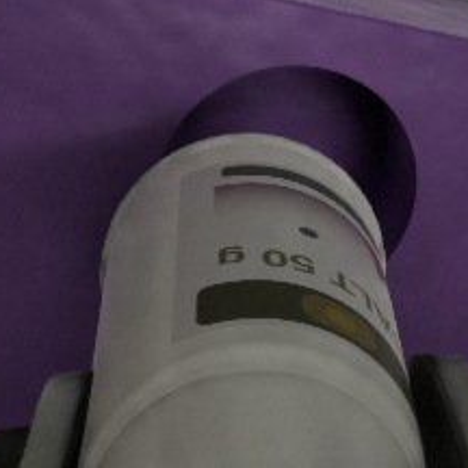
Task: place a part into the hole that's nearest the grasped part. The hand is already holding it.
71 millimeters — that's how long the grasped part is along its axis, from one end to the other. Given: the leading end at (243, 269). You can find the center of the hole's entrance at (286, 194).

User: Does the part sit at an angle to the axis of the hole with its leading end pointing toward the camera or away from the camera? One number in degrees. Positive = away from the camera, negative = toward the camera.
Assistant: 6

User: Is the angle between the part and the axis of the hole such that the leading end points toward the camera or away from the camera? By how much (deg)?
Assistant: away, 6 degrees

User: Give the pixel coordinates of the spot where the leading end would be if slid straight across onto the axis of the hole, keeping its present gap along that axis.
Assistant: (299, 239)

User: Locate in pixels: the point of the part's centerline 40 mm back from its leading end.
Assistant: (246, 433)

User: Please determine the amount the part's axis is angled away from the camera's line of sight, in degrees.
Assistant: 27 degrees

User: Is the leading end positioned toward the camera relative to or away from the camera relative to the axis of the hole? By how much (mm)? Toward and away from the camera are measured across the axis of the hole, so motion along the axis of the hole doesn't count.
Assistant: away, 3.2 mm

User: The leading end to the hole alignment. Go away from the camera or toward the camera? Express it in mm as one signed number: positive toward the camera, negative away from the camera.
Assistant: 3.2

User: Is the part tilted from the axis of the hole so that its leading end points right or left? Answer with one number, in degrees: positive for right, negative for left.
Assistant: 3

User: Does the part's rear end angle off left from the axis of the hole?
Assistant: yes

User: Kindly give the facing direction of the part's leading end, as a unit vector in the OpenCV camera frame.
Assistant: [-0.02, -0.21, 0.98]

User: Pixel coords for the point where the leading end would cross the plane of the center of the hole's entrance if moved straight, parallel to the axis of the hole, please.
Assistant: (236, 221)

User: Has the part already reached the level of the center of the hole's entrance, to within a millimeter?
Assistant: no

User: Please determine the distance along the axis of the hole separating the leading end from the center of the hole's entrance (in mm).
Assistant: 15.2 mm
